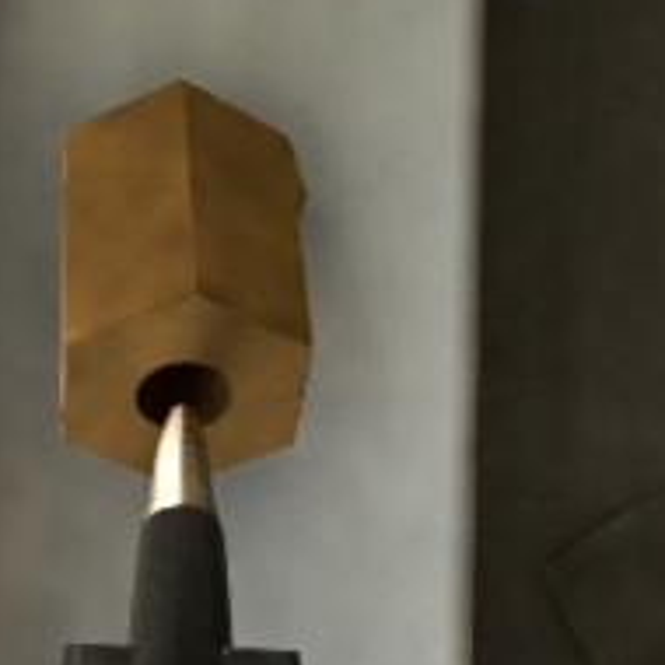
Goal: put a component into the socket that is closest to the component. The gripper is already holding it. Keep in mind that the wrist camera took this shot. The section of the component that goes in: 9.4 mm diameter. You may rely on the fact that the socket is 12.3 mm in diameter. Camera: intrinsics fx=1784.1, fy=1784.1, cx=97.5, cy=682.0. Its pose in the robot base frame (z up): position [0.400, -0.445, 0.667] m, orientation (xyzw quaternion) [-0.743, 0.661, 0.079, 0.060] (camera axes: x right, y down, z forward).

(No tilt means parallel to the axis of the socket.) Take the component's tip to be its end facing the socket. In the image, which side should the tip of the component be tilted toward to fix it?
Left
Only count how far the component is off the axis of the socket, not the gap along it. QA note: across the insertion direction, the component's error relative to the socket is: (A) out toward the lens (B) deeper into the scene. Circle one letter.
A
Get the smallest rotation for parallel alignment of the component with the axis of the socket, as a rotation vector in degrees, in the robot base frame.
[3, -10, 1]
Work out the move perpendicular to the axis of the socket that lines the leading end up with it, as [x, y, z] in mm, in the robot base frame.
[-1.0, -0.2, -1.5]
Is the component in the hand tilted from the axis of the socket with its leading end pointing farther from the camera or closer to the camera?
farther
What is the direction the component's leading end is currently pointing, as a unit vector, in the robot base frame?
[0.68, 0.18, -0.71]
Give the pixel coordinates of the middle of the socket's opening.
(183, 396)
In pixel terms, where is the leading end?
(182, 414)
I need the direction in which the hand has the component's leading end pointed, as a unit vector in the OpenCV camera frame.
[0.04, -0.71, 0.70]
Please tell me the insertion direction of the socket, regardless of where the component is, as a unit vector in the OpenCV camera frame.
[-0.02, -0.82, 0.57]
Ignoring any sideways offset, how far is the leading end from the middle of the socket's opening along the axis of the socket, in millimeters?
4.7 mm
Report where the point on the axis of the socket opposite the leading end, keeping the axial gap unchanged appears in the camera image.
(185, 424)
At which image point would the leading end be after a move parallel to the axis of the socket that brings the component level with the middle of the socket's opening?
(181, 387)
